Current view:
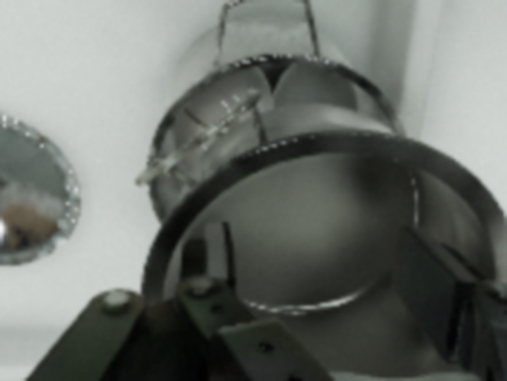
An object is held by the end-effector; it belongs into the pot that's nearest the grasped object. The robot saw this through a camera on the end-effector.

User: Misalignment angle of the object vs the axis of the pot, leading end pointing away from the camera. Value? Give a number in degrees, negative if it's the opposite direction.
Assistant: +4
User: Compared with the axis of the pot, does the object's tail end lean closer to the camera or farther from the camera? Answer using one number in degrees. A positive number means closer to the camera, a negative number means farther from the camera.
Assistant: +4
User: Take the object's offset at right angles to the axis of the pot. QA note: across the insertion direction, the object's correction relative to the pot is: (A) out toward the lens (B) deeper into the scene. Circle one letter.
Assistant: A
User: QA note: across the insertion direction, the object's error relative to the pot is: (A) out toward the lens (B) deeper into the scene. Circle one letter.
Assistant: B
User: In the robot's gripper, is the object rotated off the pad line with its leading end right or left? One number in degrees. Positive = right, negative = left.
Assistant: 0
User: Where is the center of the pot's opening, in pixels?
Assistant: (278, 180)
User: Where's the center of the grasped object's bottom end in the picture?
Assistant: (300, 216)
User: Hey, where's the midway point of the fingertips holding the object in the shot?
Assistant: (309, 249)
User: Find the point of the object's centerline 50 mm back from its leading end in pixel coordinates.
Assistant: (333, 319)
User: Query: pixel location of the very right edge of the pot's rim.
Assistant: (401, 150)
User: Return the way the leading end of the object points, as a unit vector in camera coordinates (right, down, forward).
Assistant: [-0.02, -0.37, 0.93]
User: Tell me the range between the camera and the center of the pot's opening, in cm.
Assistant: 19.3 cm
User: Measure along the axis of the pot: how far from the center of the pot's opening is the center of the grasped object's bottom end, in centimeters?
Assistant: 1.39 cm
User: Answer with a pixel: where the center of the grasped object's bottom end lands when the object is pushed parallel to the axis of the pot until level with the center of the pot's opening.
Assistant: (294, 193)
